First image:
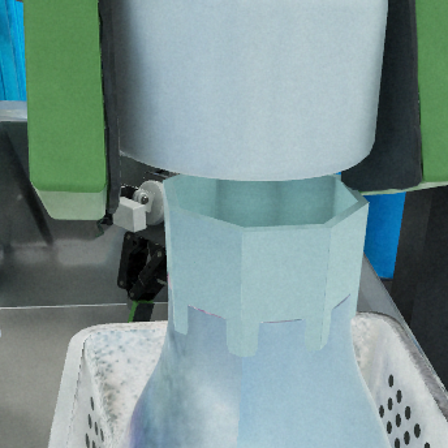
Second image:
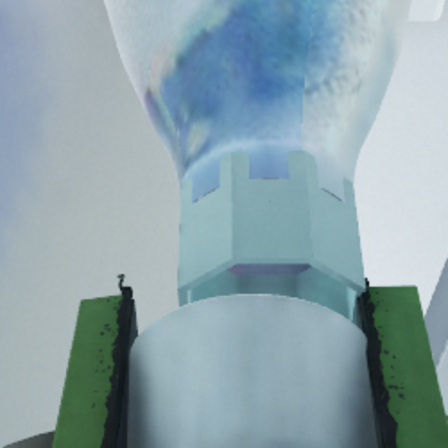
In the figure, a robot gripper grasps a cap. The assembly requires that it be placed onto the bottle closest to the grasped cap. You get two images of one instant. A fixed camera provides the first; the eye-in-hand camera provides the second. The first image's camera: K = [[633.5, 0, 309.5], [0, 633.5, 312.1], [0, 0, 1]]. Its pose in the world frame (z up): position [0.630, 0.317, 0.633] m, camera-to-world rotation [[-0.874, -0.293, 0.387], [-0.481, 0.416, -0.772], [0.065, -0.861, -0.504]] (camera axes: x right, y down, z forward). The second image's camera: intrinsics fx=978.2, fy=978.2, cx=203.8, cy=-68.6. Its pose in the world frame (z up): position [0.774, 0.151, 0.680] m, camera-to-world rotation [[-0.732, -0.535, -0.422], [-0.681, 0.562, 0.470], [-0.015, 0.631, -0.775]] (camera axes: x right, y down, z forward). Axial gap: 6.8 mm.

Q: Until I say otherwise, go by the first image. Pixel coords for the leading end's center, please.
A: (242,142)
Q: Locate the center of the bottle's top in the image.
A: (264,190)
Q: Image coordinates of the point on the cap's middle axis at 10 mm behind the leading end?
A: (244,63)
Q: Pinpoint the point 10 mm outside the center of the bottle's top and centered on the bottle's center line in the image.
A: (266,118)
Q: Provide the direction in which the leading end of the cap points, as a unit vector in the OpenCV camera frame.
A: [-0.07, 0.86, 0.51]
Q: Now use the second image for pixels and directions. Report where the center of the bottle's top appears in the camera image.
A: (270,310)
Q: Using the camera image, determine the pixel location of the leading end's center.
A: (250,354)
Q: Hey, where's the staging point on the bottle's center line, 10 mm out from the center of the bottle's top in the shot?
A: (273,376)
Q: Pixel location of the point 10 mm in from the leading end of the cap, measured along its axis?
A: (252,425)
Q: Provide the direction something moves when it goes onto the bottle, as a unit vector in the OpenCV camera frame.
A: [0.01, -0.63, 0.78]
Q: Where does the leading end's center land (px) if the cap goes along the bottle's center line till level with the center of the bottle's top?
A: (249,309)
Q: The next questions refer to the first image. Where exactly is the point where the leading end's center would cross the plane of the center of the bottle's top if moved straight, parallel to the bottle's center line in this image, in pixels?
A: (242,191)
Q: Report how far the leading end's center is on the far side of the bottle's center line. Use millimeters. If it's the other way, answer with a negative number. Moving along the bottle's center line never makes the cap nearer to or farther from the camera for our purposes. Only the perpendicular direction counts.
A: -0.6
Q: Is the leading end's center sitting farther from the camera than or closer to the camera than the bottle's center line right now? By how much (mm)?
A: 0.6 mm closer
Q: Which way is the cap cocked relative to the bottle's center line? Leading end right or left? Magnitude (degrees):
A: 1° left
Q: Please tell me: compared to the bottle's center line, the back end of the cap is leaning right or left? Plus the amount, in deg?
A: 1° right
